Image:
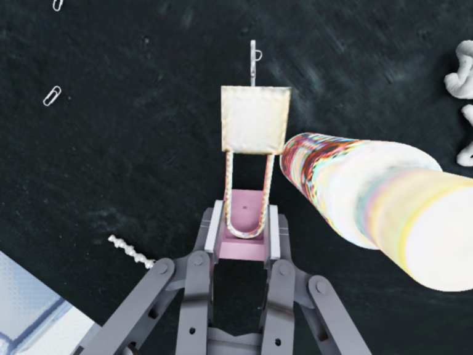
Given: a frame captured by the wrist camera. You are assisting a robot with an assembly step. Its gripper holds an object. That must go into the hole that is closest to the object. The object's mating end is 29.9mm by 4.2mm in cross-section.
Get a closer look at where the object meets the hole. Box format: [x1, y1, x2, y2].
[160, 80, 350, 270]
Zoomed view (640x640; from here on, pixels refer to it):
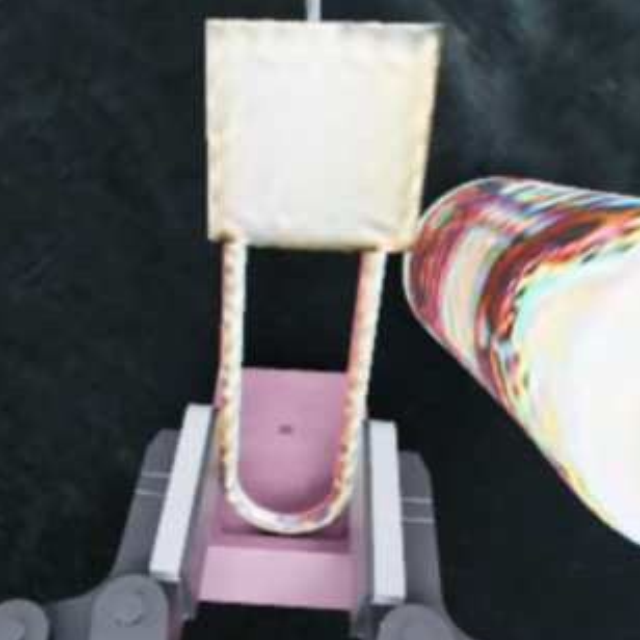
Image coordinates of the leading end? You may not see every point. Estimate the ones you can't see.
[282, 530]
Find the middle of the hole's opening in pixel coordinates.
[283, 528]
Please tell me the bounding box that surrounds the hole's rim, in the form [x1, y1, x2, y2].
[217, 516, 348, 541]
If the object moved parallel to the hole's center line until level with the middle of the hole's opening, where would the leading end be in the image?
[281, 544]
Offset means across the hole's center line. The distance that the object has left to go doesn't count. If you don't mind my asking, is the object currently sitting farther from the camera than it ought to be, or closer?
closer
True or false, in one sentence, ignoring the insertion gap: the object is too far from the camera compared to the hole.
False, it is not too far from the camera.
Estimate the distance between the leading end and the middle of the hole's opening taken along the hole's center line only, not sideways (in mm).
5.0 mm
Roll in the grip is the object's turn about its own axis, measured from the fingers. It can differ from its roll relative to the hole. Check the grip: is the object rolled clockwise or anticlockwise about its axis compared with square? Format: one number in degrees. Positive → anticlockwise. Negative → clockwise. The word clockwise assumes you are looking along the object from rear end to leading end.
-2
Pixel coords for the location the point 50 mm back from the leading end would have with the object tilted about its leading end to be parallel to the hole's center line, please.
[294, 348]
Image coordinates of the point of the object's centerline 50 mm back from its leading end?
[291, 336]
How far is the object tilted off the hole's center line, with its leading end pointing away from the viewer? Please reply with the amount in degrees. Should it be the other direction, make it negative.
-5
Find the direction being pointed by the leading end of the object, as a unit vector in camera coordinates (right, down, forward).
[-0.02, 0.90, 0.43]
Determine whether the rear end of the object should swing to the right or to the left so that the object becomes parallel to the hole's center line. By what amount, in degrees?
Right, 1°
